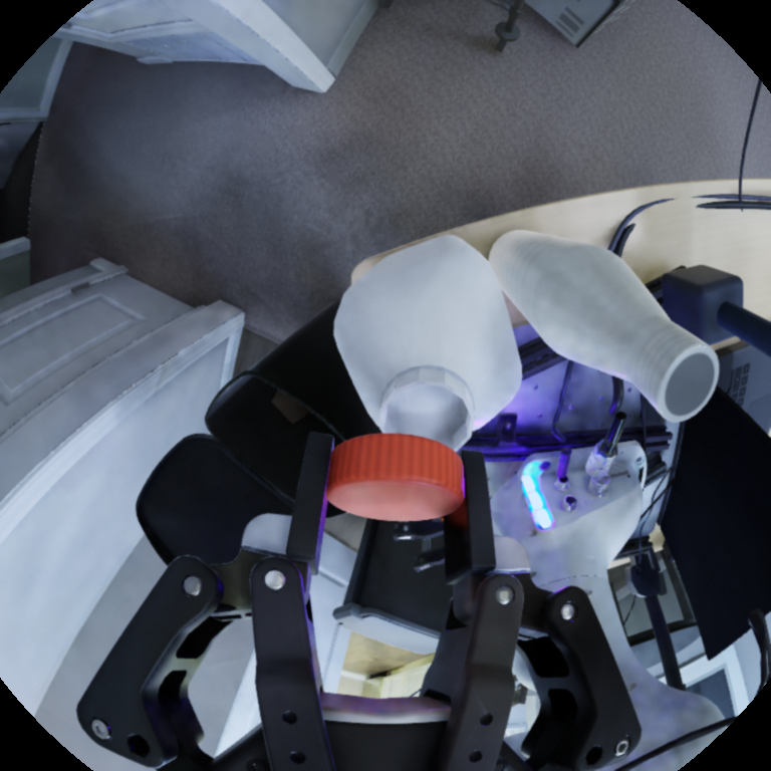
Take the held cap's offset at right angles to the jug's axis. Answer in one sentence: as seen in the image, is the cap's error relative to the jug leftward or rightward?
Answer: Its error is leftward.
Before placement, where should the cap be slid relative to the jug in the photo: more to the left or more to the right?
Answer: It should be slid more to the right.
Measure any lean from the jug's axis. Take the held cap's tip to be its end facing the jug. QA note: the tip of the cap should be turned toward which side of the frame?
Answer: Right
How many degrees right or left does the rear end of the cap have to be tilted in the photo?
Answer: 5° left.
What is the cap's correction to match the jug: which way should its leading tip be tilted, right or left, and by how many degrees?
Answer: Right, 5 degrees
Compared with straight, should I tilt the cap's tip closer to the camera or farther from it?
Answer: Farther from the camera.
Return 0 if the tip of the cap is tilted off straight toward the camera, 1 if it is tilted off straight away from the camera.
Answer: 0
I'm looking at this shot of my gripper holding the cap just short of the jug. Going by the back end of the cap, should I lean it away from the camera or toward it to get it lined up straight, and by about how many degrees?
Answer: Toward the camera, 23°
